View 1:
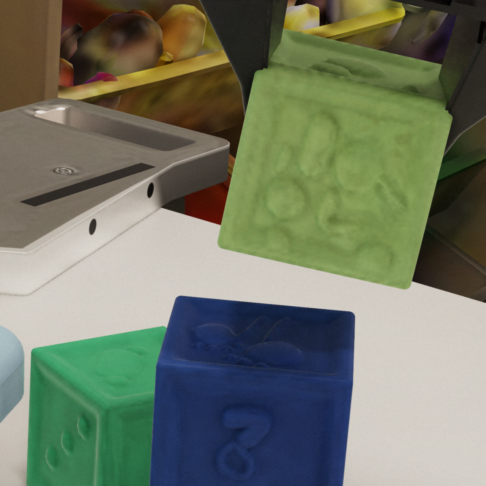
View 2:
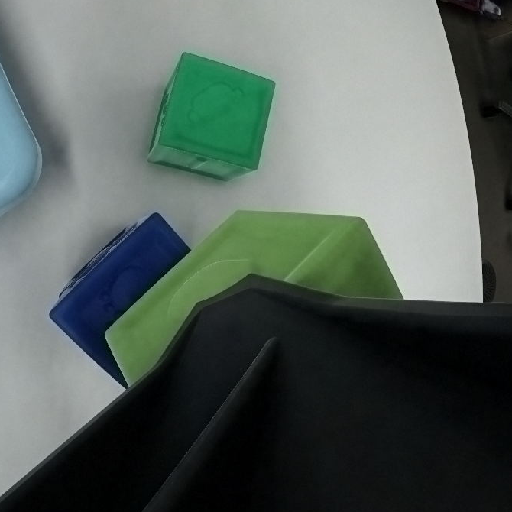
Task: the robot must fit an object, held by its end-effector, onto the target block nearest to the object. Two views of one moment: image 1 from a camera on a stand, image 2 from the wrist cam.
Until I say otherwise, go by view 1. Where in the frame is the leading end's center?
[316, 243]
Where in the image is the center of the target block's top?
[260, 335]
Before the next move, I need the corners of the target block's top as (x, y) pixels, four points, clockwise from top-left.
[175, 293], [355, 309], [353, 381], [155, 363]
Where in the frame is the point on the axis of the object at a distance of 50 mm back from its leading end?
[356, 74]
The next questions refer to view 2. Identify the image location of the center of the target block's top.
[152, 316]
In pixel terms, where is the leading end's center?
[224, 329]
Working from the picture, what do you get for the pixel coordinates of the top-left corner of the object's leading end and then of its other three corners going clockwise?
[101, 332], [238, 206], [320, 324], [214, 435]
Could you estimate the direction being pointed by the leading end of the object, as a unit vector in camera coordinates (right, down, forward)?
[-0.48, -0.18, 0.86]
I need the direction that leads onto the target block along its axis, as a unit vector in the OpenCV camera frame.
[-0.37, -0.11, 0.92]
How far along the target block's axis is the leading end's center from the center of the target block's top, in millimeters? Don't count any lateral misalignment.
24.1 mm
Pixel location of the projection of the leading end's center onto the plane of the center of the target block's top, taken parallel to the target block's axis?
[204, 314]
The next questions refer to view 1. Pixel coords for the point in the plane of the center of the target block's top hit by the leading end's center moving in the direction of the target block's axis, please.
[309, 321]
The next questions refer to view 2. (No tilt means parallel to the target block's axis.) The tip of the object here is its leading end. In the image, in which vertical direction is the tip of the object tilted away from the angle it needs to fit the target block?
Up
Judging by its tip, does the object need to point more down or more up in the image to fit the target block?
down
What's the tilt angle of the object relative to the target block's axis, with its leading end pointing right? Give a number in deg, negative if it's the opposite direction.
-7
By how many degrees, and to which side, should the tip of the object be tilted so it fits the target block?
7° to the right
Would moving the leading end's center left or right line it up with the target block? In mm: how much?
Left, 19.7 mm
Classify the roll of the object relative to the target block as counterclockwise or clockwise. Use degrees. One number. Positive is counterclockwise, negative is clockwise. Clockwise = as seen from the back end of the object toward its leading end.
-1
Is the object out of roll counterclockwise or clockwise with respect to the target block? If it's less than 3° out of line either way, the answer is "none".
none
